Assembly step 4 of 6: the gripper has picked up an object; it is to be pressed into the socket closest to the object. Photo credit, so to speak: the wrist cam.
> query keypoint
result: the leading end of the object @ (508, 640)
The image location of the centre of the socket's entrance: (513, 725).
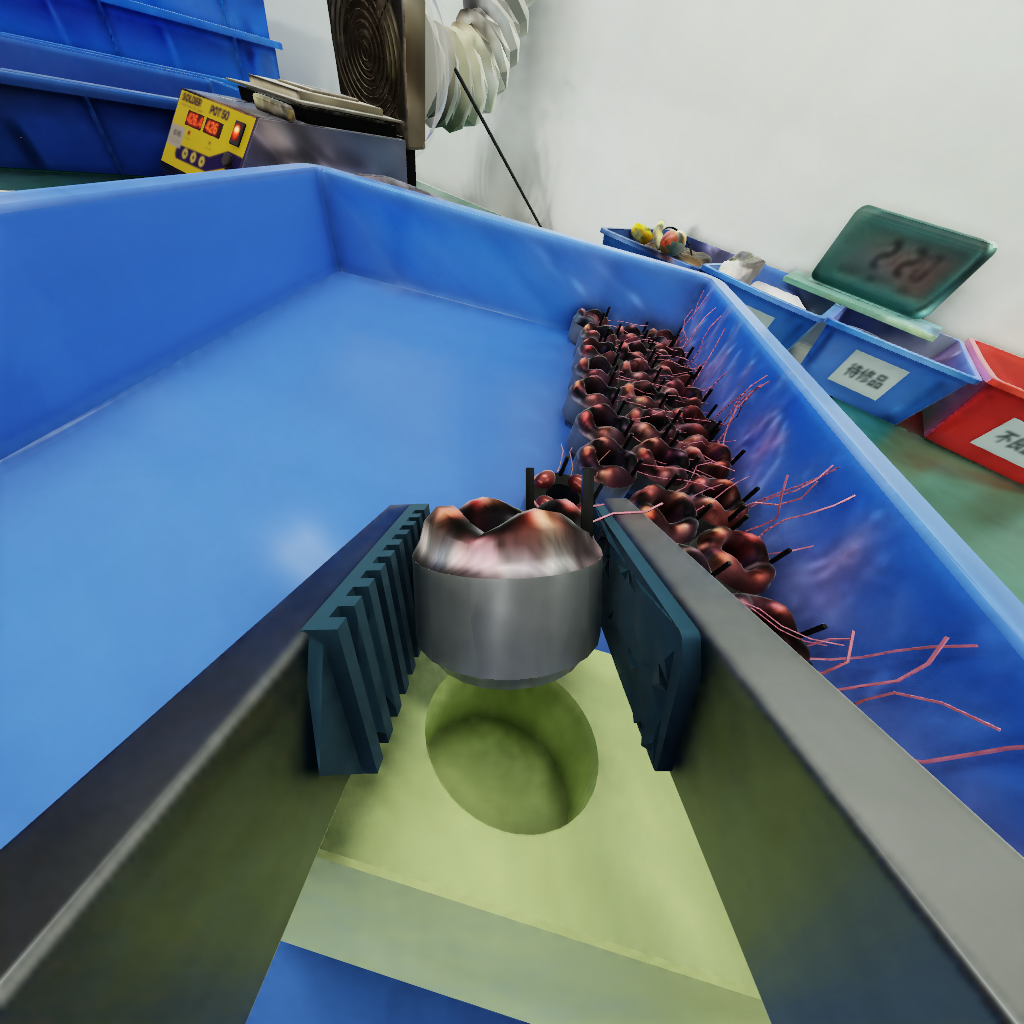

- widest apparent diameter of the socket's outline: 191 px
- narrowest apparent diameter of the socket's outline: 156 px
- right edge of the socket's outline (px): (598, 762)
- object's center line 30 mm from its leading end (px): (507, 492)
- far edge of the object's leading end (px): (524, 608)
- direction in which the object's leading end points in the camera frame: [0.01, 0.99, 0.14]
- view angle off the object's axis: 61°
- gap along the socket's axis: 19.3 mm
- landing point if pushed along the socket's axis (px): (487, 710)
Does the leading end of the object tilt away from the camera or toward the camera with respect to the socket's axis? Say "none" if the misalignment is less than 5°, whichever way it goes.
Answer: toward
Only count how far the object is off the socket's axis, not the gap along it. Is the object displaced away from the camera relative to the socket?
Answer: Yes
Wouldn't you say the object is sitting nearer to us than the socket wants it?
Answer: No
